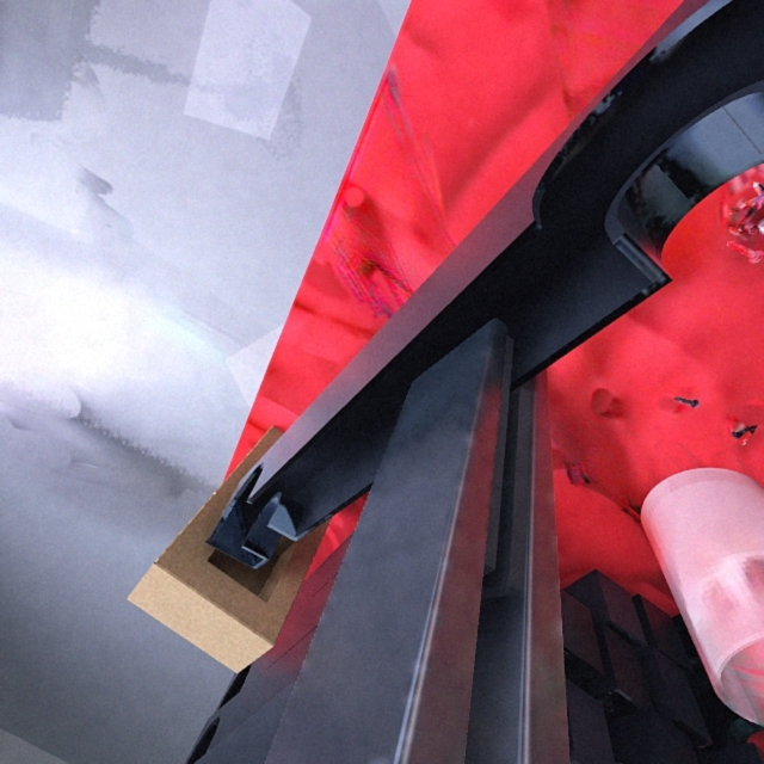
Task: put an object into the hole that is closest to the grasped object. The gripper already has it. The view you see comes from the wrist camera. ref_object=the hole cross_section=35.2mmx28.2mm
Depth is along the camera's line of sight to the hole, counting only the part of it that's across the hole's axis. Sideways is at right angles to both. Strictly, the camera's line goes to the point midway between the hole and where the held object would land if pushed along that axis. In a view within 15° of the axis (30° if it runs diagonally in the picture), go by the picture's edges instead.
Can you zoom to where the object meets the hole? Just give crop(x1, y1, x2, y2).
crop(60, 300, 430, 670)
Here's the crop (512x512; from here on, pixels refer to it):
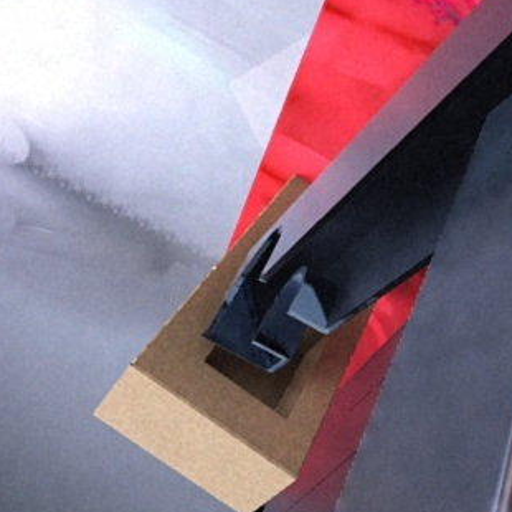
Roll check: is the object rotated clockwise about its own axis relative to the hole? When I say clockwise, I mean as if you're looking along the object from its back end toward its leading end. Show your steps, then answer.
Across its leading end, its midline runs from (226, 290) to (292, 326)
Matched to the hole, that would run from (230, 285) to (290, 331)
So it's rolled about 8° counterclockwise
=> No
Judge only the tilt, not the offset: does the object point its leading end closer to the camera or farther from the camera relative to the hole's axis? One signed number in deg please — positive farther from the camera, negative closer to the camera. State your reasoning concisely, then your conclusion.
If it were straight, the object would be seen about 37° from end-on
It's seen about 28° from end-on
Its back end leans 37 - 28 = 9° closer to the camera, so its leading end points farther from the camera
=> +9
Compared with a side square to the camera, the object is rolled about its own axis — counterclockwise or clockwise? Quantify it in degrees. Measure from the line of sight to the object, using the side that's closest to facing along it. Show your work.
Across its leading end, its midline runs from (226, 290) to (292, 326)
Square to the camera, that would run from (235, 280) to (285, 337)
So it's rolled about 21° counterclockwise
=> Counterclockwise, 21°
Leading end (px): (260, 308)
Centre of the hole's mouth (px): (276, 341)
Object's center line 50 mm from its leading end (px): (339, 238)
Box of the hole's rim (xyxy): [203, 274, 336, 420]
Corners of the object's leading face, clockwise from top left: (250, 249), (311, 285), (271, 373), (200, 336)
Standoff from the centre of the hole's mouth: 6.5 mm
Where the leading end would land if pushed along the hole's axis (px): (250, 319)
